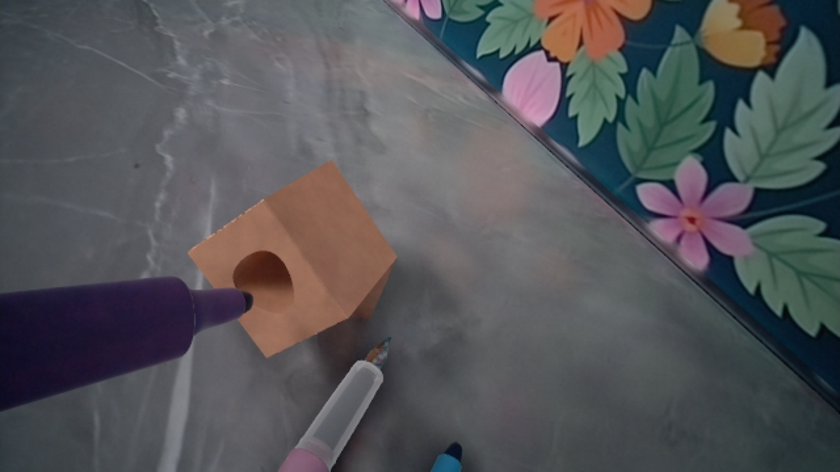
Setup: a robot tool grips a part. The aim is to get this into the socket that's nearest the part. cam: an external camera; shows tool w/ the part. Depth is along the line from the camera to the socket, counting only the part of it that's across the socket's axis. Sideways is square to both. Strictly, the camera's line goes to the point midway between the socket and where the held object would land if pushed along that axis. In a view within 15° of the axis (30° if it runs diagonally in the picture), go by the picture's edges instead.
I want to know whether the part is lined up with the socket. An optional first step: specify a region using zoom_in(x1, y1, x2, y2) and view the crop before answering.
zoom_in(0, 60, 400, 460)
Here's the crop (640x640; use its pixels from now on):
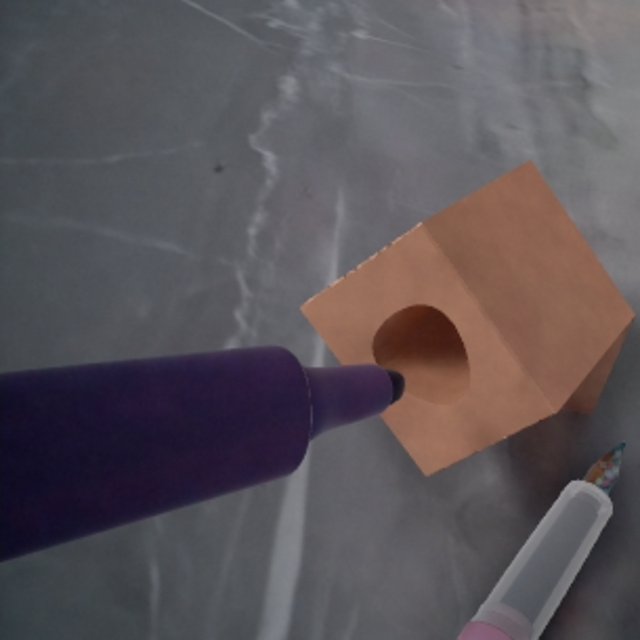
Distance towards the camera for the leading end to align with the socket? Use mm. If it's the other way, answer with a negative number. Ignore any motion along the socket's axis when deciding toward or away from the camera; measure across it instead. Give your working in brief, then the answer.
Leading end at (402, 385), socket at (423, 356)
Gap along the axis ≈ 11.3 mm
Pushed straight in, it lands at (443, 351)
Its miss has a component of 18.3 px closer to the camera
Scale that way ≈ 4.87 px/mm
Offset = 18.3 / 4.87 = 3.8 mm
=> -3.8
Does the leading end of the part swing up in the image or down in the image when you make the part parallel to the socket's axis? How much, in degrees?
18 degrees up
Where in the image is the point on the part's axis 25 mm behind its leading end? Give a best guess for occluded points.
(272, 411)
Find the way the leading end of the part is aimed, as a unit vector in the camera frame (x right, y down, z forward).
[0.32, -0.01, 0.95]
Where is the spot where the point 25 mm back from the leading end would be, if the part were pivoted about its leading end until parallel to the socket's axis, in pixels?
(285, 485)
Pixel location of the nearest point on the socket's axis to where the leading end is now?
(381, 390)
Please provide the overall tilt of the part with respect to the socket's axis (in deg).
21
